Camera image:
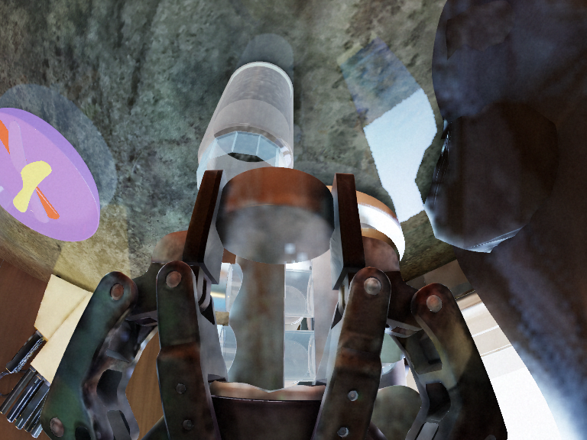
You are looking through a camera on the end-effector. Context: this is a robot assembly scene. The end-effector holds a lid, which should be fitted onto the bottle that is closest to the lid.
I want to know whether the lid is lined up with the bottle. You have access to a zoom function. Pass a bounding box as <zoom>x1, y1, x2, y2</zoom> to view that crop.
<zoom>170, 40, 440, 310</zoom>
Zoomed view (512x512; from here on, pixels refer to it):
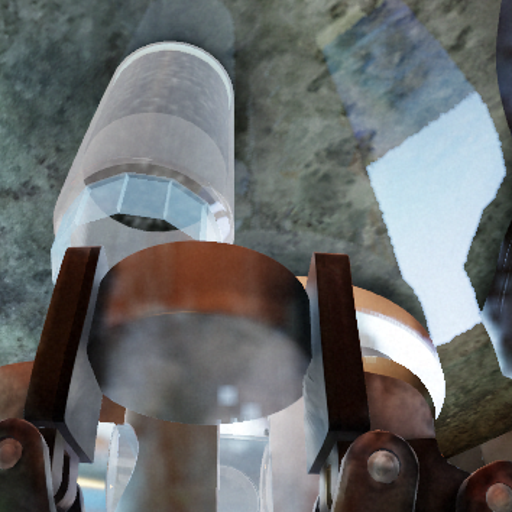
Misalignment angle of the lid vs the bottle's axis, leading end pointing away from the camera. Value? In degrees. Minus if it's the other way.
-6
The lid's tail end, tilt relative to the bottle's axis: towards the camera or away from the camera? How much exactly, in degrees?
away, 6 deg
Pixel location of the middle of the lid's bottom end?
x=202, y=311
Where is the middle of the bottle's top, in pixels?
x=134, y=277
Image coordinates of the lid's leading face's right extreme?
x=305, y=323
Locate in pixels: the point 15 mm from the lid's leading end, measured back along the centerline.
x=198, y=378
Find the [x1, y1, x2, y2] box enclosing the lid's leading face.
[96, 238, 310, 365]
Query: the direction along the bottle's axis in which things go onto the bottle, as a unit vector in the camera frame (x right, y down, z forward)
[0.00, -0.78, 0.63]
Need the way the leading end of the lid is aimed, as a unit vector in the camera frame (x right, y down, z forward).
[0.02, -0.84, 0.54]
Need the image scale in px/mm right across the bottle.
4.7
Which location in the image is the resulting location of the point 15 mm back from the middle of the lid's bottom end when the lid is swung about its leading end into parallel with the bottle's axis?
x=199, y=373
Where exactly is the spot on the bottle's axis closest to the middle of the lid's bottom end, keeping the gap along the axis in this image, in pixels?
x=128, y=308
